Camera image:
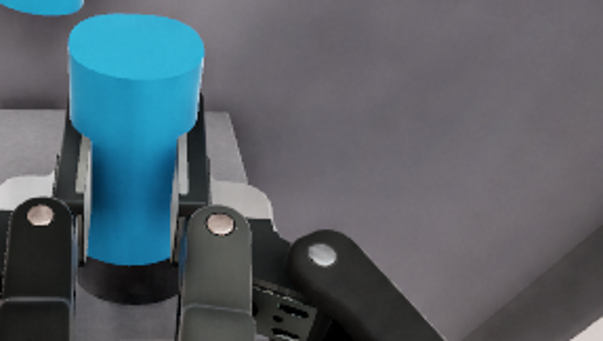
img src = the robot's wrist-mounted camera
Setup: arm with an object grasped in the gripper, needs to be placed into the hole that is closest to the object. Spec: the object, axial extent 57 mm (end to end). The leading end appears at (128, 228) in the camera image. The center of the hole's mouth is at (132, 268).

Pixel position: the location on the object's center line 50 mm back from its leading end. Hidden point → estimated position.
(141, 73)
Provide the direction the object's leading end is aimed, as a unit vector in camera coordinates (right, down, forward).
[-0.06, 0.72, 0.69]
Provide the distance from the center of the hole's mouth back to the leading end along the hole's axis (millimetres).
12 mm
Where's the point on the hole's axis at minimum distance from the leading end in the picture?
(135, 238)
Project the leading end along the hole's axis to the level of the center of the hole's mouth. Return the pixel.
(125, 258)
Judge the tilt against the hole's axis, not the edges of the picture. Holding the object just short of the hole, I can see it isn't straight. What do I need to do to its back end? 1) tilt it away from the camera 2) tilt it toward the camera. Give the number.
1
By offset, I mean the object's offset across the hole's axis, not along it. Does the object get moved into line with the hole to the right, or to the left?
right
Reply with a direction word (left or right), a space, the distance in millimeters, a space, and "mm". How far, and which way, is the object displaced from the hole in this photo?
left 2 mm
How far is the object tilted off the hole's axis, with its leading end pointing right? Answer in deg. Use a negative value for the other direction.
0
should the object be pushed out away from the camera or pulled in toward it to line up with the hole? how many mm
pulled in toward the camera, 3 mm
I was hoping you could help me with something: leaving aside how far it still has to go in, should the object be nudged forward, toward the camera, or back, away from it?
forward
